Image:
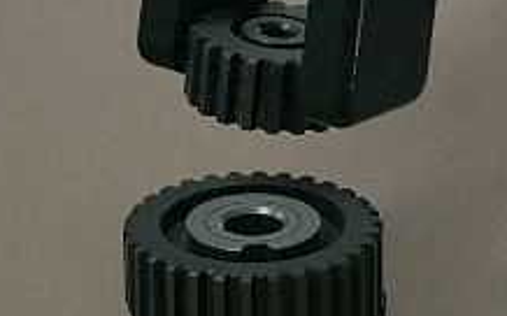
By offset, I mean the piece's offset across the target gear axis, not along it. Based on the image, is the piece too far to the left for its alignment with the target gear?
No
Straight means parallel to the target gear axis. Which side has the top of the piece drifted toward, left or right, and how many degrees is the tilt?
Right, 6°
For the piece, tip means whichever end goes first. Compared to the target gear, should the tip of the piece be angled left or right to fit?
Right.
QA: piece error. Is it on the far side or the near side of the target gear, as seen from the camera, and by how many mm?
Far side, 14 mm
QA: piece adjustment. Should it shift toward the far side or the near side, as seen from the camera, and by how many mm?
Near side, 14 mm
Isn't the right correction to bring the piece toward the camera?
Yes
